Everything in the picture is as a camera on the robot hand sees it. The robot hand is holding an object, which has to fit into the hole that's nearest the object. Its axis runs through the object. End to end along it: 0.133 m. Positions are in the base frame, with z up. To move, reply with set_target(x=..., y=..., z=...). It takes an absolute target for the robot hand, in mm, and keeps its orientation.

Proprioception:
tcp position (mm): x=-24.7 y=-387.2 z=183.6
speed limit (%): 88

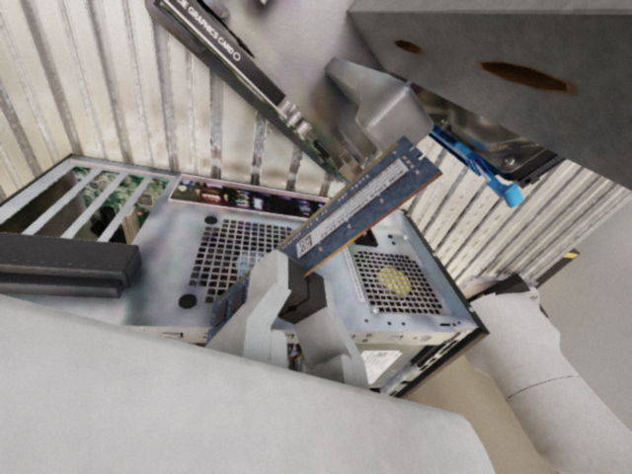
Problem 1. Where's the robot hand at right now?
x=-24.7 y=-387.2 z=183.6
